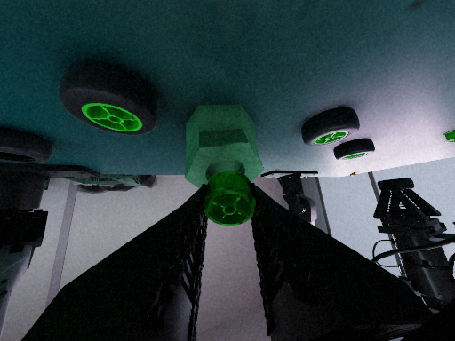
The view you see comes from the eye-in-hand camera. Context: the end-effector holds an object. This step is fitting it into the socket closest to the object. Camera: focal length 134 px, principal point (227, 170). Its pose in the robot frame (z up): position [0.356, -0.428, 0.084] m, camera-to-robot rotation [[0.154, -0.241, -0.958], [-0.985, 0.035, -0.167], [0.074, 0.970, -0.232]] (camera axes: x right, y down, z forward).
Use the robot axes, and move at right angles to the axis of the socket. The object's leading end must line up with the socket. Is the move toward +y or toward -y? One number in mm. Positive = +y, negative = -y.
-0.3

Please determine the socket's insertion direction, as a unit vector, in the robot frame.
[-0.51, 0.00, -0.86]

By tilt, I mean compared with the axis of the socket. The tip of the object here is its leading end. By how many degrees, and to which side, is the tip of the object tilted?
6° to the right

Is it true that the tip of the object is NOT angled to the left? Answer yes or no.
yes

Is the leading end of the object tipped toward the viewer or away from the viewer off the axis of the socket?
Away

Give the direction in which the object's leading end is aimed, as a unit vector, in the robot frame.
[-0.70, -0.16, -0.70]

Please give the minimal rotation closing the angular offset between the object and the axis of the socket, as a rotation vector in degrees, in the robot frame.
[8, -14, -5]

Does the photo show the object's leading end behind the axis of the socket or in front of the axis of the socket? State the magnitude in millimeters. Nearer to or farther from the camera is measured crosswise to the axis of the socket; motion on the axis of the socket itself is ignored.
In front, 5.0 mm

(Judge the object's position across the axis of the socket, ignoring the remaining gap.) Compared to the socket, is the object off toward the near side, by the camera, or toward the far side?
Toward the near side, 5.0 mm.
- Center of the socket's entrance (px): (225, 173)
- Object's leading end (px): (229, 188)
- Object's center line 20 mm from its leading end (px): (229, 208)
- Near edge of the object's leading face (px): (226, 169)
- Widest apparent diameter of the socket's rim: 40 px
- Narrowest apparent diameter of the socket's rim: 27 px
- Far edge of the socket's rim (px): (227, 185)
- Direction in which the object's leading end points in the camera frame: [0.00, -0.51, 0.86]
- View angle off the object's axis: 38 degrees
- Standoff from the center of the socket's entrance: 19.9 mm
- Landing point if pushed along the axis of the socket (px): (225, 170)
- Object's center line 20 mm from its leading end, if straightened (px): (233, 212)
